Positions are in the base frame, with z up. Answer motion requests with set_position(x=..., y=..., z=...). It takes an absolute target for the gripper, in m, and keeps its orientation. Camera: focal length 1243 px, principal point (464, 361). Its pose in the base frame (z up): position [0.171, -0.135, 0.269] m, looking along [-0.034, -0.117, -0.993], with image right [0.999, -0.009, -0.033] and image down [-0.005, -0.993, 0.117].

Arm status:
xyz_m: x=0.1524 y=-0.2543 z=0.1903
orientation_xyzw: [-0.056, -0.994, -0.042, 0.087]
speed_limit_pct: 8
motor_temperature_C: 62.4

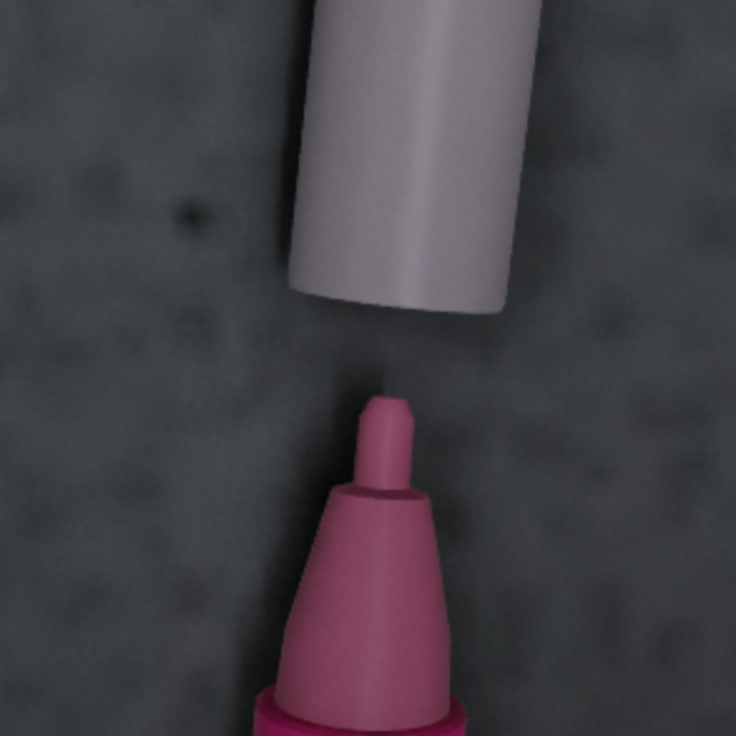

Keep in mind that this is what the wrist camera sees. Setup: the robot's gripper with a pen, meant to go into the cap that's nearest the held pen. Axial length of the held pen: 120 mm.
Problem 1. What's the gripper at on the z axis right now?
0.1903
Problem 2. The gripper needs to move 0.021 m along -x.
set_position(x=0.1314, y=-0.2543, z=0.1903)
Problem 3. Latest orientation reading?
[-0.056, -0.994, -0.042, 0.087]
